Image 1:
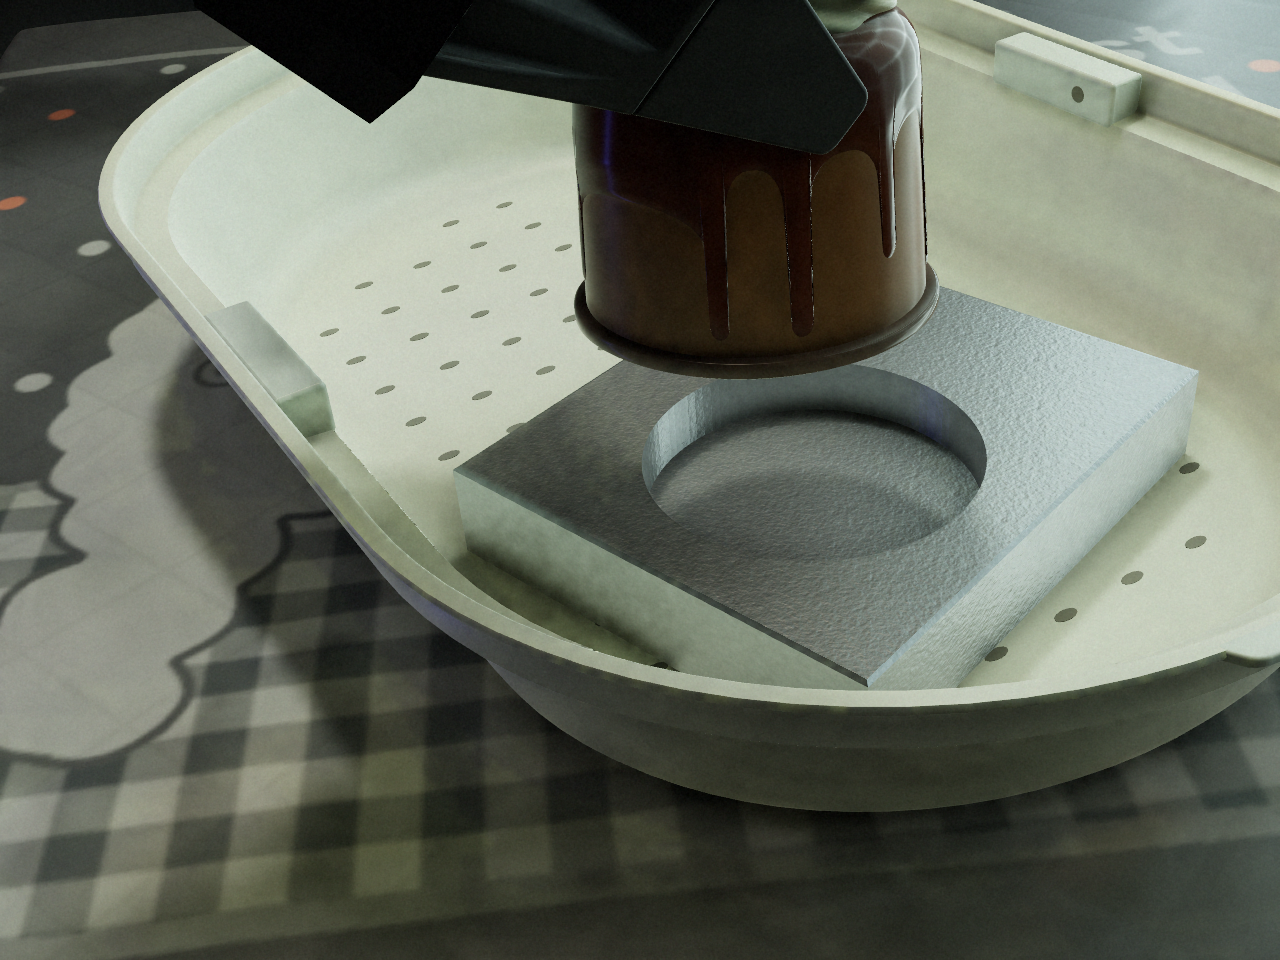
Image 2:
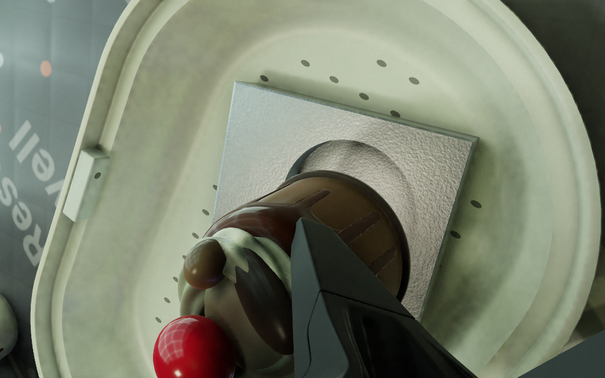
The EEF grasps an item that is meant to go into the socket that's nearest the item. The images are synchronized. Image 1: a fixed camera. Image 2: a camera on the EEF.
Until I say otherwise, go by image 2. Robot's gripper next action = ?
Tilt the item's rear end 6 deg right and 3 deg up in the image, pivoting on its leading end. Shift the item 7 mm left and 7 mm up in the image. Then slide it straight in.
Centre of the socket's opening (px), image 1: (812, 453)
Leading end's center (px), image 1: (755, 303)
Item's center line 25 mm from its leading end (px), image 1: (749, 162)
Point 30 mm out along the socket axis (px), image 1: (810, 314)
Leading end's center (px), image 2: (331, 251)
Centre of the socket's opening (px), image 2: (344, 211)
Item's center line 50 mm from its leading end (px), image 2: (249, 308)
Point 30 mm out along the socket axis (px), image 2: (317, 227)
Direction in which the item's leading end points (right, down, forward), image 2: [0.51, -0.21, 0.83]
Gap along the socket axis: 35 mm
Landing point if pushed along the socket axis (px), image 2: (359, 229)
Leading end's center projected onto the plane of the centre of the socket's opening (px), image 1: (761, 465)
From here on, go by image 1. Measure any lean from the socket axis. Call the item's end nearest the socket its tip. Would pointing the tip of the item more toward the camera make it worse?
Yes
